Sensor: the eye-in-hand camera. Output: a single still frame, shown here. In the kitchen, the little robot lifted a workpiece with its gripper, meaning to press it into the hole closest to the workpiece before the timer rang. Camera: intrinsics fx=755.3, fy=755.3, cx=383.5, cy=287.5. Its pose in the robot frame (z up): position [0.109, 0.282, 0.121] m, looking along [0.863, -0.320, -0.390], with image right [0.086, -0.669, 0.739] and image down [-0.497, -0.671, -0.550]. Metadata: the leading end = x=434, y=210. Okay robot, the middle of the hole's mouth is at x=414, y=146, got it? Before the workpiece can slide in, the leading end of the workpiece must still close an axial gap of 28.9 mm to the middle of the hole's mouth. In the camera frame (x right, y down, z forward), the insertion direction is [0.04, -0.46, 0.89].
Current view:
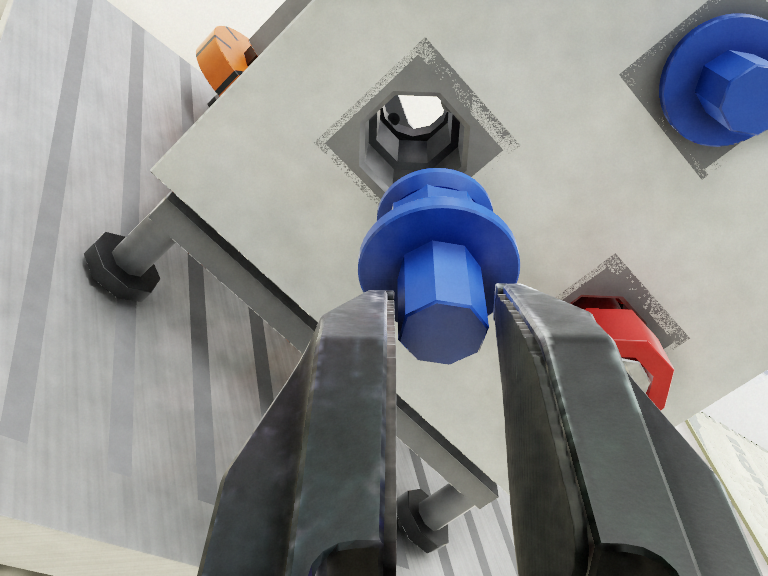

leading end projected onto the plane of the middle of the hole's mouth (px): x=431, y=154

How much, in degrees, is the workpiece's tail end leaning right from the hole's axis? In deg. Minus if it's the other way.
1

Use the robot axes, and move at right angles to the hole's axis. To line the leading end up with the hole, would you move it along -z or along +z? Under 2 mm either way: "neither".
neither

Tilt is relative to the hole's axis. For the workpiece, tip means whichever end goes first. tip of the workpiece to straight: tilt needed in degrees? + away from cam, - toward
+13°

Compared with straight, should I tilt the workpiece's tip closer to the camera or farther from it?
Farther from the camera.

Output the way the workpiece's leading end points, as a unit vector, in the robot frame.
[0.98, 0.19, 0.07]
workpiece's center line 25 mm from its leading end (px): x=442, y=319

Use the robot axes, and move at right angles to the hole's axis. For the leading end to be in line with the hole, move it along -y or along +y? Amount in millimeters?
+y, 3.3 mm

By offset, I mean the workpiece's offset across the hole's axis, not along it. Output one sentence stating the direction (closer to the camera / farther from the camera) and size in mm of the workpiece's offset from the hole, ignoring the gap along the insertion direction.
The workpiece is 1.7 mm farther from the camera.

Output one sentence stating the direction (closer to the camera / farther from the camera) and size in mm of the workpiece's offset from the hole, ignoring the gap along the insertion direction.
The workpiece is 1.7 mm farther from the camera.

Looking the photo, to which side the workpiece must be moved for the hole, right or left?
Left

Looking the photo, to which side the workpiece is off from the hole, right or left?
Right

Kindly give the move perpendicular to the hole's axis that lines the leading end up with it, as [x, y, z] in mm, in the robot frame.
[-0.1, 3.3, -1.4]
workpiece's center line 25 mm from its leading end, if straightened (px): x=437, y=283
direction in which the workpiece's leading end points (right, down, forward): [0.01, -0.65, 0.76]
